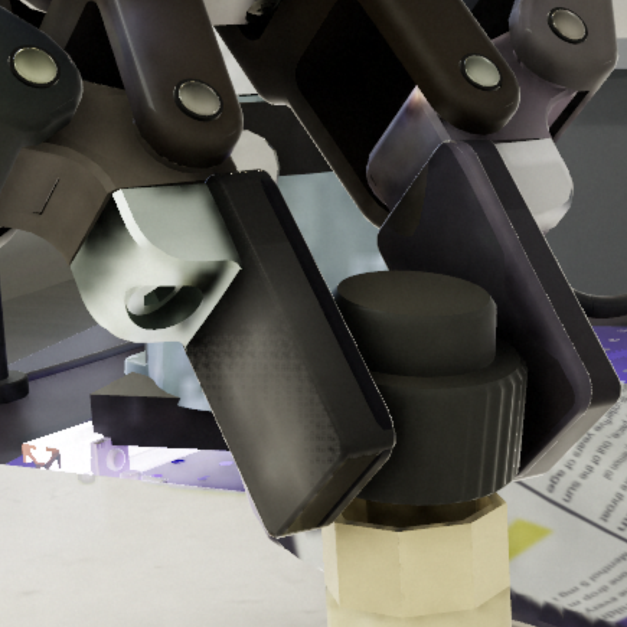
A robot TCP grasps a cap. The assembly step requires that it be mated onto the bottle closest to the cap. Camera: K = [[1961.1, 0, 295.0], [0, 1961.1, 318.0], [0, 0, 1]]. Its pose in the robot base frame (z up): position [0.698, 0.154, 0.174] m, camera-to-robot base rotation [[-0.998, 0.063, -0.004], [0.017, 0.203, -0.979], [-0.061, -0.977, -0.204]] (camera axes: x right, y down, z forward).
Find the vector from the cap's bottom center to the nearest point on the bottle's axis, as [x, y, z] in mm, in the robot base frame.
[-1.0, -1.4, 0.0]
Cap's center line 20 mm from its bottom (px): (413, 297)
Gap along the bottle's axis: 6 mm

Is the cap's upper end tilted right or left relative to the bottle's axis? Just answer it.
Right

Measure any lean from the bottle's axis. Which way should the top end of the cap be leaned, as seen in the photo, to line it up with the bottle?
Left

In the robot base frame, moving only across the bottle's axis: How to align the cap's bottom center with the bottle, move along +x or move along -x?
-x
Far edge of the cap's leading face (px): (401, 419)

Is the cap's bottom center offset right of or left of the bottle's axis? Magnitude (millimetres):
Left, 1 mm

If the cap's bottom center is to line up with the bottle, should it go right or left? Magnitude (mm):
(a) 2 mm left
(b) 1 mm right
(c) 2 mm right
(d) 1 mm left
b

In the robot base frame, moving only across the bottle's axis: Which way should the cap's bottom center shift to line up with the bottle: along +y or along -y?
-y

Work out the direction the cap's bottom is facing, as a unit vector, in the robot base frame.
[0.11, -0.11, -0.99]
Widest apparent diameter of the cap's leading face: 234 px
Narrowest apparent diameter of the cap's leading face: 86 px

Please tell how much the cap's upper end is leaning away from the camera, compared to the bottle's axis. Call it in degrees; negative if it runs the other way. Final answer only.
-6

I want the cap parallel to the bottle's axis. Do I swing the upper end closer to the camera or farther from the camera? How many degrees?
Farther, 6°
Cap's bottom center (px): (401, 460)
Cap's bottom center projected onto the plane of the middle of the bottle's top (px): (404, 506)
